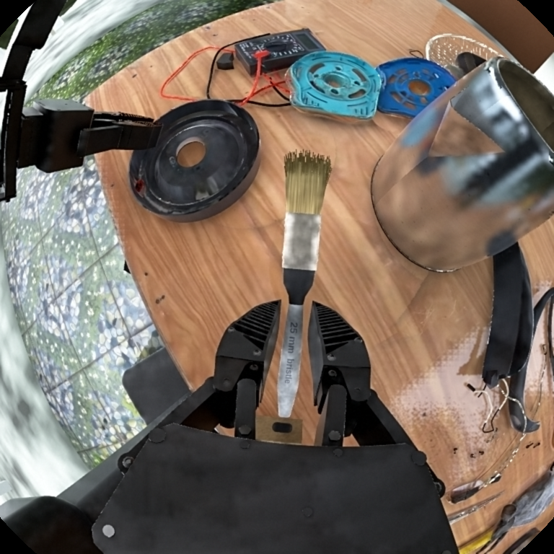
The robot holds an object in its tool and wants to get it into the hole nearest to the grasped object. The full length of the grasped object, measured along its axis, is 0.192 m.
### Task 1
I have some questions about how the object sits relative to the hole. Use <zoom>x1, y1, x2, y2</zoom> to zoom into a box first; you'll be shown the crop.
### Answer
<zoom>230, 350, 330, 450</zoom>
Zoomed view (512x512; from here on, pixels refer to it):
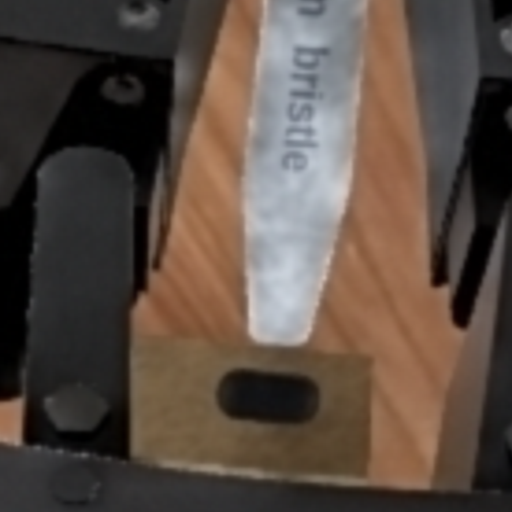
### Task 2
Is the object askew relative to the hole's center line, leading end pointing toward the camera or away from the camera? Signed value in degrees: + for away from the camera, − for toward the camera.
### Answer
-15
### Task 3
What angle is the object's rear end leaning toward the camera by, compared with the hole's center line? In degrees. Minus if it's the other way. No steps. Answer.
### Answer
-15
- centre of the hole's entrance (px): (268, 396)
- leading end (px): (279, 331)
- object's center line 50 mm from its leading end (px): (309, 65)
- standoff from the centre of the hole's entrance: 20.3 mm
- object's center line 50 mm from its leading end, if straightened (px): (304, 124)
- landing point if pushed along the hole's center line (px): (270, 394)
